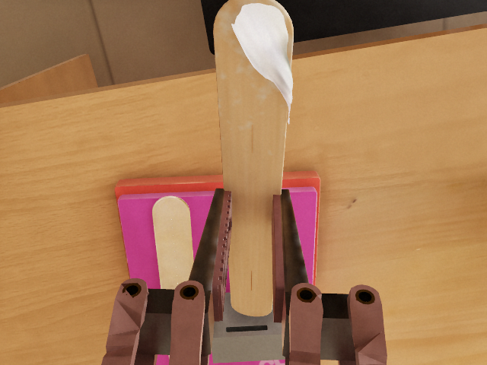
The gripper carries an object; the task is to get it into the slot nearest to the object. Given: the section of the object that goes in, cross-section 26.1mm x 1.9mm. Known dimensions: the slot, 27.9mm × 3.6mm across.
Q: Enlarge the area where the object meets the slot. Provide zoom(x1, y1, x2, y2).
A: zoom(180, 210, 320, 350)
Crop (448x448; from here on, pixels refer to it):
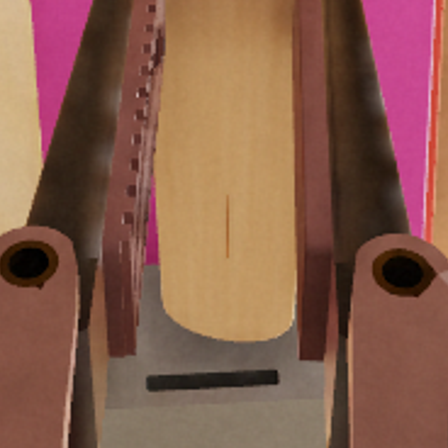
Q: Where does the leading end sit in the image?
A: (227, 337)
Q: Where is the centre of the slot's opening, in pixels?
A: (212, 380)
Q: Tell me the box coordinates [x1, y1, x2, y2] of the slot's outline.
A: [145, 369, 279, 391]
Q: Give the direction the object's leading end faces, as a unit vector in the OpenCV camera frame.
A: [0.00, 0.69, 0.72]
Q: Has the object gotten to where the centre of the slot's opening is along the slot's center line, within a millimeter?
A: No
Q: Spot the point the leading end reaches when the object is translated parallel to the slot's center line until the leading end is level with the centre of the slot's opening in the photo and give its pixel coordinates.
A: (226, 372)
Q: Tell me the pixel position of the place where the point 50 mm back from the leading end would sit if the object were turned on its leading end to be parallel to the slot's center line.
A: (228, 186)
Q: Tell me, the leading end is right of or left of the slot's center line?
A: Right
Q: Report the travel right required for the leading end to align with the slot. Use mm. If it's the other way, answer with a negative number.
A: -3.0
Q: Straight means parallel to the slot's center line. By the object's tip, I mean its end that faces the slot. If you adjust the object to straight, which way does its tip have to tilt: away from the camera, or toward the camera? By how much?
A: Toward the camera, 4.4 degrees
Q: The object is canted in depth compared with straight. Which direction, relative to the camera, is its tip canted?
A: Away from the camera
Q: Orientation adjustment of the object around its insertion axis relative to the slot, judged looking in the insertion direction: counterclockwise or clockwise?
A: counterclockwise
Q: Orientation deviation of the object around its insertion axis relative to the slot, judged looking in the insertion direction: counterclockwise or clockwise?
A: clockwise
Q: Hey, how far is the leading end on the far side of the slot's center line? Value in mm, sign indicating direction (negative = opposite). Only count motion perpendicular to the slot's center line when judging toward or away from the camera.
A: 1.8
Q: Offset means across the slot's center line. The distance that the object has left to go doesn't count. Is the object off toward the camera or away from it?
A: away
